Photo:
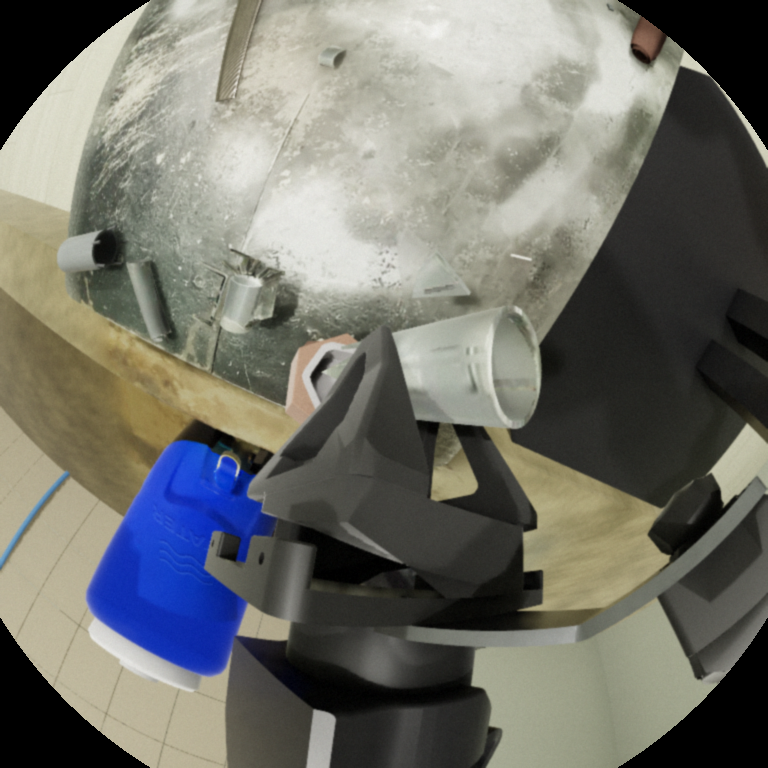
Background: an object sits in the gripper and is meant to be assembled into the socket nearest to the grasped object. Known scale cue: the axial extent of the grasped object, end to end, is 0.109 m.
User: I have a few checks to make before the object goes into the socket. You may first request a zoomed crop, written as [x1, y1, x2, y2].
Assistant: [220, 170, 580, 530]
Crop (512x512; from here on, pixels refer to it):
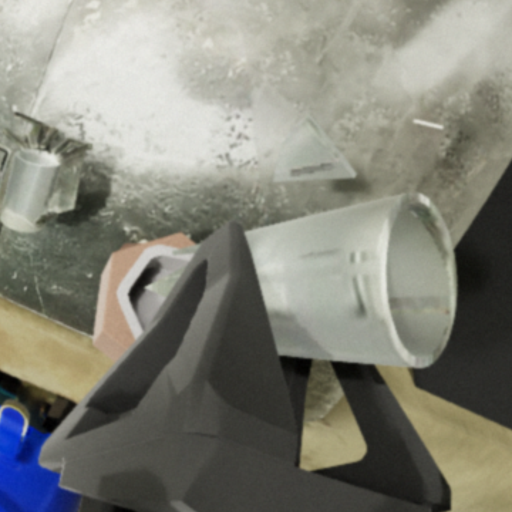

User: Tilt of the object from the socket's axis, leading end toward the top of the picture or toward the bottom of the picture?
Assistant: Up

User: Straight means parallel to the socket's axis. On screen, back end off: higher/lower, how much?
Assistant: Lower, 14°

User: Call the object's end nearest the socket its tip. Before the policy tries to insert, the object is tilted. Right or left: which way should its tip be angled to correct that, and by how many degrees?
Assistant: Right, 10 degrees

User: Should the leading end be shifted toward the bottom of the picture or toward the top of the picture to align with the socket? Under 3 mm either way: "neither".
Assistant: neither

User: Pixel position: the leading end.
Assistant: [183, 297]

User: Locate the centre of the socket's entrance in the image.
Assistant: [176, 302]

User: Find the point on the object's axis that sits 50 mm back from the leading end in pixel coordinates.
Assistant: [259, 291]

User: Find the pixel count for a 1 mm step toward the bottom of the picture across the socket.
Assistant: 2.2

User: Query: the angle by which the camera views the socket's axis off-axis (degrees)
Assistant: 26 deg

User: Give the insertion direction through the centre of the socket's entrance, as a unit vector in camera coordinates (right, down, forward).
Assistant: [-0.44, 0.29, 0.85]

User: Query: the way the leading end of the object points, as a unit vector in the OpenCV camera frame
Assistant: [-0.57, 0.02, 0.82]

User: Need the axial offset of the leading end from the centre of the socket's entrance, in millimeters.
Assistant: 8 mm

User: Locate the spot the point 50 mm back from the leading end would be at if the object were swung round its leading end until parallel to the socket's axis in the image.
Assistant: [239, 247]

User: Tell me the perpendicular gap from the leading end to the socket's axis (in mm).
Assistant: 0 mm
